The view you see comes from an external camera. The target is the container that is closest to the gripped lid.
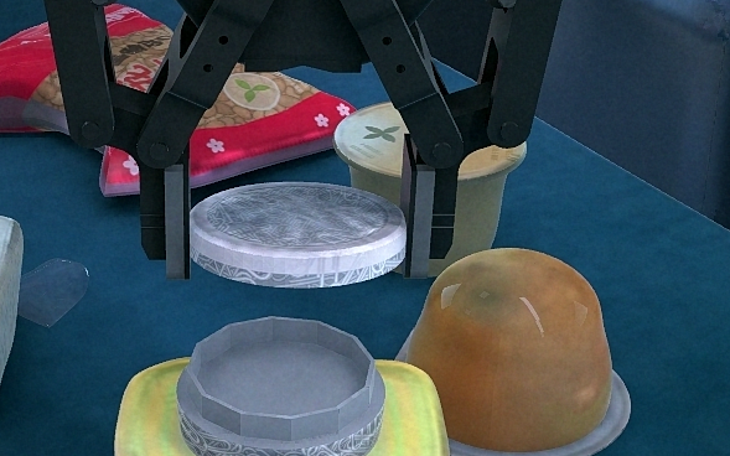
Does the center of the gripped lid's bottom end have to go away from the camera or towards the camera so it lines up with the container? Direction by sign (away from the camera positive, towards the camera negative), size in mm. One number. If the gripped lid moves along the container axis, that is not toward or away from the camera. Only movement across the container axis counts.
-1
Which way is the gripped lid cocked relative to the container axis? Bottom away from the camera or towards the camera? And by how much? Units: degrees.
Towards, 8°
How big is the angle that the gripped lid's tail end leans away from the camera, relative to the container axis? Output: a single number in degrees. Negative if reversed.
8
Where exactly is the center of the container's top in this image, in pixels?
[281, 365]
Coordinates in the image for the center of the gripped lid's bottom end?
[297, 247]
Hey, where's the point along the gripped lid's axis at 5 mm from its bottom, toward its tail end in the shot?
[297, 231]
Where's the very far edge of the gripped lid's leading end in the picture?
[297, 211]
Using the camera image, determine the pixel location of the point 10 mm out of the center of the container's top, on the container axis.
[282, 336]
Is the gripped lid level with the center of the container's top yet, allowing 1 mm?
No
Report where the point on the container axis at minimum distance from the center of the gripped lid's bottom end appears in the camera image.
[283, 248]
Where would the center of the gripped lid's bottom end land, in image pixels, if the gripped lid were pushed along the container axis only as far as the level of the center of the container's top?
[295, 364]
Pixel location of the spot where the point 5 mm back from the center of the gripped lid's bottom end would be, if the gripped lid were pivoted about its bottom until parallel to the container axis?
[297, 232]
